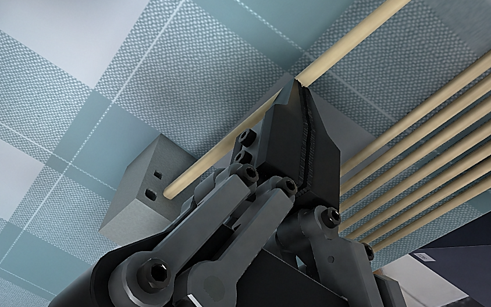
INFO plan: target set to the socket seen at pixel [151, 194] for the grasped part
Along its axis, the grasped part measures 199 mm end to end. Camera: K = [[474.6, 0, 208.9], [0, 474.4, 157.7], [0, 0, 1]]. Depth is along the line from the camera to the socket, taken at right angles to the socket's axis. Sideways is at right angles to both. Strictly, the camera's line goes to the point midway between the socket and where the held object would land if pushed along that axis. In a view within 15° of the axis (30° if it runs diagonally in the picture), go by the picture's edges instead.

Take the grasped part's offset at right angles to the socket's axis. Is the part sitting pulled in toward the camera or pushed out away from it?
Pushed out away from the camera, 8.1 mm.
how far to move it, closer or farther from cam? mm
closer, 8.1 mm
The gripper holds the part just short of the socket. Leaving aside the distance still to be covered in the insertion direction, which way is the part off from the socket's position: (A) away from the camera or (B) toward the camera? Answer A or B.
A
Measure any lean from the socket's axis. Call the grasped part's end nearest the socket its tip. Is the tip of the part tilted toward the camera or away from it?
away
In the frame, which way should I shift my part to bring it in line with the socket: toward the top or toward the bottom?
top
